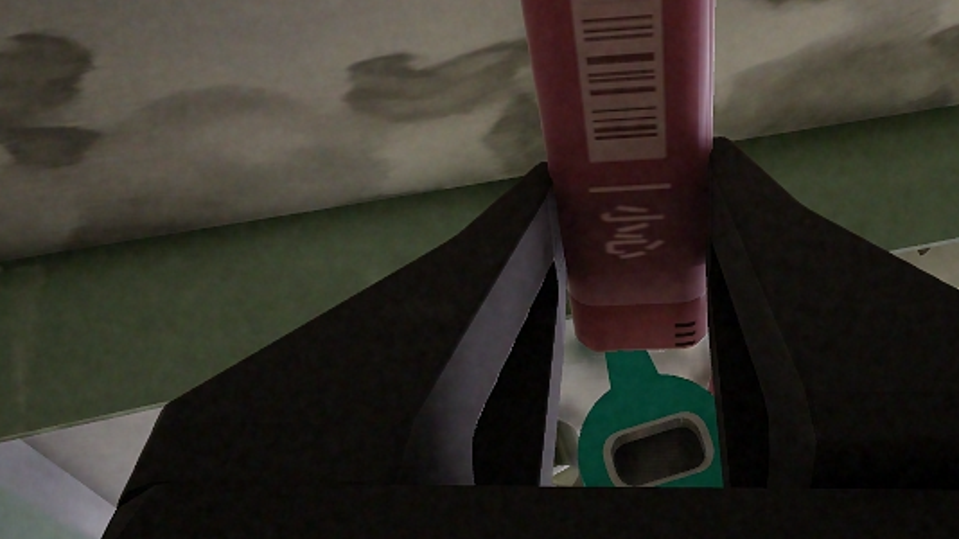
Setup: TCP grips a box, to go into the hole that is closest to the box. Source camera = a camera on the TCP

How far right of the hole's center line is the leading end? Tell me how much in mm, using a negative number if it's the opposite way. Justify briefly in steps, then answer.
Leading end at (641, 329), hole at (658, 451)
Gap along the axis ≈ 107.8 mm
Pushed straight in, it lands at (657, 463)
Its miss has a component of 1.3 px left
Scale that way ≈ 3.93 px/mm
Offset = 1.3 / 3.93 = 0.3 mm
=> -0.3
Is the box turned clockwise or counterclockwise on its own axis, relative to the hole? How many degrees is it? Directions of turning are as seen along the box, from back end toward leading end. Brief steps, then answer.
Across its leading end, its midline runs from (580, 332) to (704, 327)
Matched to the hole, that would run from (582, 345) to (700, 313)
So it's rolled about 16° clockwise
=> 16 degrees clockwise
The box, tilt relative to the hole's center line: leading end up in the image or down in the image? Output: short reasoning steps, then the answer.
Leading end at (641, 329)
50 mm back along its center line: (624, 90)
If it were straight, that would be at (625, 186)
The difference has a component of 103.9 px up in the image
At about 7.76 px/mm, that's 103.9 / 7.76 = 13.4 mm
Its back end leans asin(13.4 / 50) = 16° that way, so its leading end points down in the image
=> Down
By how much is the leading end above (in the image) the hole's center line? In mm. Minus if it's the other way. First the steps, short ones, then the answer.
Leading end at (641, 329), hole at (658, 451)
Gap along the axis ≈ 107.8 mm
Pushed straight in, it lands at (657, 463)
Its miss has a component of 11.6 px down in the image
Scale that way ≈ 3.89 px/mm
Offset = 11.6 / 3.89 = 3.0 mm
=> -3.0
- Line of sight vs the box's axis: 34 degrees
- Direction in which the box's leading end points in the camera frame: [0.12, 0.59, 0.80]
